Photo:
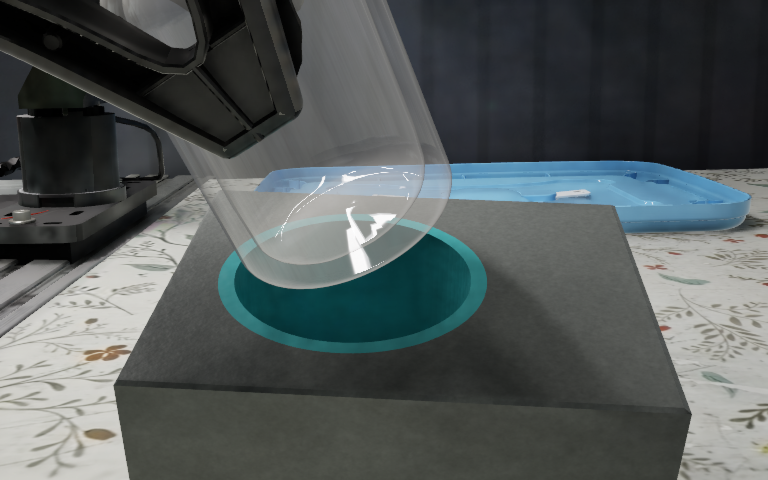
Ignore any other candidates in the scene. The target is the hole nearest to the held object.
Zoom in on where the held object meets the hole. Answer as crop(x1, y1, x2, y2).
crop(160, 30, 610, 480)
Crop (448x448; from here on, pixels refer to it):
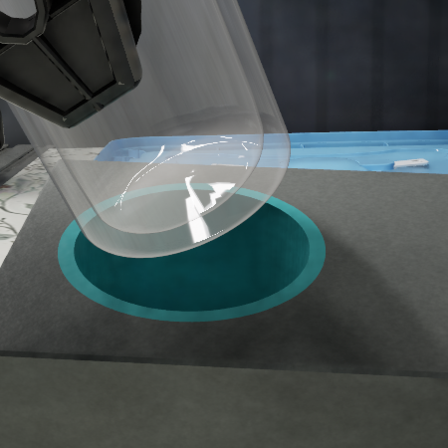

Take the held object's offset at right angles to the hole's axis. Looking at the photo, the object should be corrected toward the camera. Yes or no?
Yes

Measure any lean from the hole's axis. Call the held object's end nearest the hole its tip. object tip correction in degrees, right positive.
-22

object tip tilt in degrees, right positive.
22

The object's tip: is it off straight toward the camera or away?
Away, by 5°.

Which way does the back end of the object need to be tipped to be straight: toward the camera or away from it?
The back end needs to be tipped away from the camera.
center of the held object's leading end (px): [191, 193]
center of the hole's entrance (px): [192, 243]
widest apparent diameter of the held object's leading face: 211 px
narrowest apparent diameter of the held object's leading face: 104 px
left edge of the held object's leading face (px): [95, 226]
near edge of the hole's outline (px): [192, 311]
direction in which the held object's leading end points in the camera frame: [0.36, 0.78, 0.52]
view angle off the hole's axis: 59 degrees
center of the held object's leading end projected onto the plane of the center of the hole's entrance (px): [191, 231]
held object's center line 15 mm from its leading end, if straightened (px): [190, 121]
